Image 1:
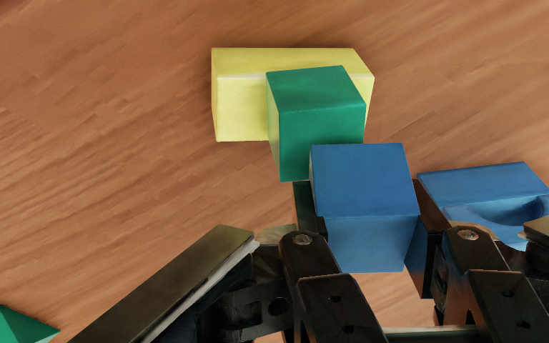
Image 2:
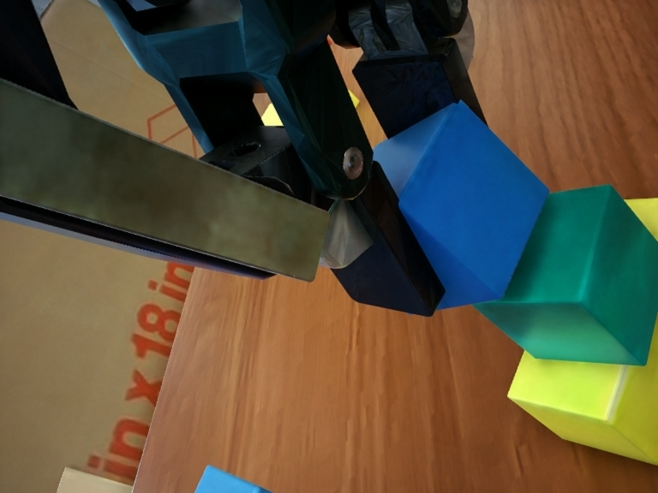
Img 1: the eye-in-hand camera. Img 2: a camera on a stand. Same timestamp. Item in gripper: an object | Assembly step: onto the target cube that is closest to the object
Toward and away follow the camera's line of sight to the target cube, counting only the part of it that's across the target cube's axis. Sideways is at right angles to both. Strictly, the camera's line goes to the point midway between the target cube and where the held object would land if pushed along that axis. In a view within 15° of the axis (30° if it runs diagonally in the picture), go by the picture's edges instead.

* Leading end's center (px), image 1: [352, 174]
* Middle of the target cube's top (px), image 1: [322, 145]
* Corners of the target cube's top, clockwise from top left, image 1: [278, 112], [368, 103], [361, 174], [279, 184]
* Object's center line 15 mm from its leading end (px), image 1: [357, 210]
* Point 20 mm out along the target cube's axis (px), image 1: [337, 181]
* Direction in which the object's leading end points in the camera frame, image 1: [-0.02, -0.74, 0.67]
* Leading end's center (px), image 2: [477, 255]
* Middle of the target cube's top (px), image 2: [535, 244]
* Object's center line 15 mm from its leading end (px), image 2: [430, 212]
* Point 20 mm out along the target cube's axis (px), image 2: [484, 193]
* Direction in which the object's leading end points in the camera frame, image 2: [0.73, 0.62, 0.29]
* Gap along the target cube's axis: 9.2 mm
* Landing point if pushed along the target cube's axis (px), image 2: [500, 277]
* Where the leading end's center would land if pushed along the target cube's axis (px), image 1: [344, 158]
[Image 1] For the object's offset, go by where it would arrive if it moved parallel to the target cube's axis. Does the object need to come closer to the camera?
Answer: Yes.
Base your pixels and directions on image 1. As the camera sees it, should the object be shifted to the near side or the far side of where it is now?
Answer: the near side
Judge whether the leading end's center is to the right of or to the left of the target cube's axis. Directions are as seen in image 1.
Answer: Right
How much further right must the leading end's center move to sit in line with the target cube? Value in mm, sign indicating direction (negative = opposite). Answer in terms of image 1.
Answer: -5.1
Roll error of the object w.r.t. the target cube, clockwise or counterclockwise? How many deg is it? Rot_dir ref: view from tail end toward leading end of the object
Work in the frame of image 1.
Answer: 1° counterclockwise
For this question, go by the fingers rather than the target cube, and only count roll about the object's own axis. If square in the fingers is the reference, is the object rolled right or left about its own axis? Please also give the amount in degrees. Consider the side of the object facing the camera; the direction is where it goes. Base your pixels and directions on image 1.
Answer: 1° left
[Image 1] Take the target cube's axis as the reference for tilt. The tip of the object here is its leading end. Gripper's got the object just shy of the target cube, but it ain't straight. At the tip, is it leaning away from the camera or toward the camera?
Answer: Toward
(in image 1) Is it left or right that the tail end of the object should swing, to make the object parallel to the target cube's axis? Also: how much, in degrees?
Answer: 12° right
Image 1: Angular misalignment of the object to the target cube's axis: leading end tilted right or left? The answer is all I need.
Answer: Right
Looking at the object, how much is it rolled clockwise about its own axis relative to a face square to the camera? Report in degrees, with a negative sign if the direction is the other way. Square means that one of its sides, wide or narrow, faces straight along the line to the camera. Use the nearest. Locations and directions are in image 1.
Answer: 11
